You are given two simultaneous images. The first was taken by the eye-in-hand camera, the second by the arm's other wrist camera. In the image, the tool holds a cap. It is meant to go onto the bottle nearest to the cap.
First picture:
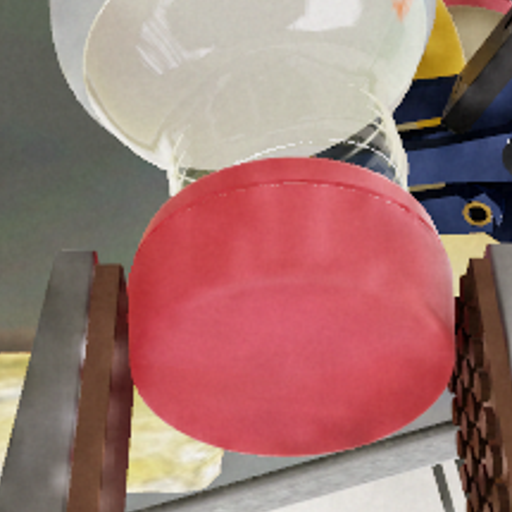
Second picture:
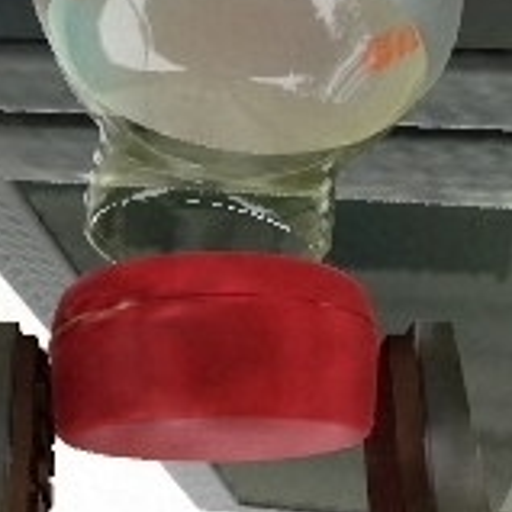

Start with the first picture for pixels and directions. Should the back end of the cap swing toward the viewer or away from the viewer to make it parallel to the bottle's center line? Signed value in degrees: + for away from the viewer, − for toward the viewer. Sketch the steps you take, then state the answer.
If it were straight, the cap would be seen about 57° from end-on
It's seen about 51° from end-on
Its back end leans 57 - 51 = 6° toward the viewer, so its leading end points away from the viewer
=> 6

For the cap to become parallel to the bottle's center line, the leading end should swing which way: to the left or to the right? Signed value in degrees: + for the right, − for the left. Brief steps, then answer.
Leading end at [289, 253]
10 mm back along its center line: [292, 320]
If it were straight, that would be at [305, 323]
The difference has a component of 12.5 px to the left
At about 8.4 px/mm, that's 12.5 / 8.4 = 1.5 mm
Its back end leans asin(1.5 / 10) = 9° that way, so its leading end points to the right
=> -9
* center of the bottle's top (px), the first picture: [297, 214]
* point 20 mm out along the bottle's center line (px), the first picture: [331, 352]
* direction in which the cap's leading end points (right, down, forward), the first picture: [-0.04, -0.66, 0.75]
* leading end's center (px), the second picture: [213, 294]
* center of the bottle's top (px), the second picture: [202, 251]
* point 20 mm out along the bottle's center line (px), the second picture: [176, 406]
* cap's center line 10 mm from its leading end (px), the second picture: [214, 375]
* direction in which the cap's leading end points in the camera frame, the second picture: [-0.02, -0.94, 0.35]
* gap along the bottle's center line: 5.6 mm
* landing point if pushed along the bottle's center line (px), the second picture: [219, 253]
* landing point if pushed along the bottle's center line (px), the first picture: [281, 217]
